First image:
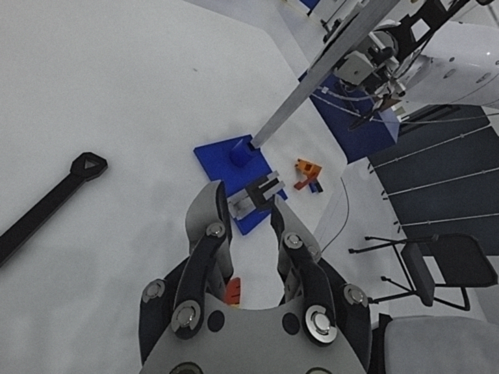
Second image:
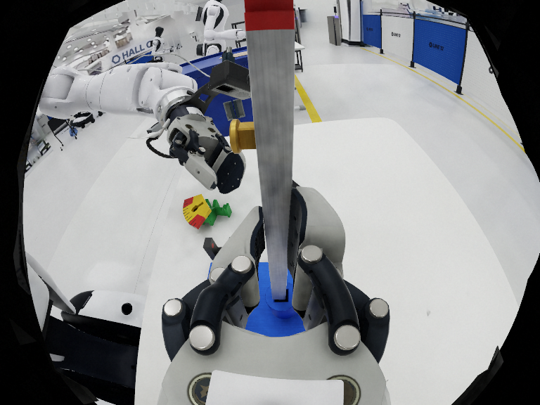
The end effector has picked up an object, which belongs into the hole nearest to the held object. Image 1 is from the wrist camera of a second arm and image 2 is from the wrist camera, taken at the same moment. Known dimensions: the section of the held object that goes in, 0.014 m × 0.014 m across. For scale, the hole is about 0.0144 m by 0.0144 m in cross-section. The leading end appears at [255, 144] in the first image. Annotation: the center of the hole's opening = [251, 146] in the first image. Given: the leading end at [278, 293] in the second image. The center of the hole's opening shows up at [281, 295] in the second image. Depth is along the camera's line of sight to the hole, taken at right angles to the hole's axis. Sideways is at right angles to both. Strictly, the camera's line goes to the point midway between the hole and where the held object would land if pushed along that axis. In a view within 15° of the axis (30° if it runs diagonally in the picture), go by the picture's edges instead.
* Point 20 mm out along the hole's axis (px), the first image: [259, 139]
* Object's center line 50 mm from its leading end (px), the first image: [277, 120]
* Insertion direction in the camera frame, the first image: [-0.58, 0.34, 0.74]
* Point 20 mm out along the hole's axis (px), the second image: [279, 289]
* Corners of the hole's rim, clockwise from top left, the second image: [274, 289], [288, 289], [288, 301], [274, 302]
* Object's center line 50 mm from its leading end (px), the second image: [278, 276]
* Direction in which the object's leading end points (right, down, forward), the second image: [0.04, 0.66, 0.75]
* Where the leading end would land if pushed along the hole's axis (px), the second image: [279, 295]
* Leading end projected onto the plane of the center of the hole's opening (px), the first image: [252, 147]
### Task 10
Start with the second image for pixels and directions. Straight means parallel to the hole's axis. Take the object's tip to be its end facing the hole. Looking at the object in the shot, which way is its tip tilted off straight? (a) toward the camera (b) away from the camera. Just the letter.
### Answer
b
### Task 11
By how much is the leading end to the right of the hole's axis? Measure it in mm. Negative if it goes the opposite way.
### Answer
-1.7
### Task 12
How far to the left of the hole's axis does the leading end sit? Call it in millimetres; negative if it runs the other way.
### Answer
1.7
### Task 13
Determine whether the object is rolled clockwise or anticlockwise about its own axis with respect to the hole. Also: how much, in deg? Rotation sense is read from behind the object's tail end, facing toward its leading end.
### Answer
Anticlockwise, 2 degrees
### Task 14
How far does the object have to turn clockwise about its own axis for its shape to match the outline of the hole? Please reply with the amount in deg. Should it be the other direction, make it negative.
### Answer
2
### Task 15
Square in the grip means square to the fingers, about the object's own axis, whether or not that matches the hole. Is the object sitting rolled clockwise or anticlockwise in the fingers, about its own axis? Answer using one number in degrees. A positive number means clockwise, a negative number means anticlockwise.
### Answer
-1
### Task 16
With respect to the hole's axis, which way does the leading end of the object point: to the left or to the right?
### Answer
Left
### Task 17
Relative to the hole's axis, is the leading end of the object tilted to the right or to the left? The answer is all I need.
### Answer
Left
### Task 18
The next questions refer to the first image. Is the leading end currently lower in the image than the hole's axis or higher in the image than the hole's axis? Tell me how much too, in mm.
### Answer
Lower, 1.7 mm
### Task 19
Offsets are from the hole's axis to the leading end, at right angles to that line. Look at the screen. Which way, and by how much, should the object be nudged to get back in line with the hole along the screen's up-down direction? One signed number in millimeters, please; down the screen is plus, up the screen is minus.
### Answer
-1.7 mm
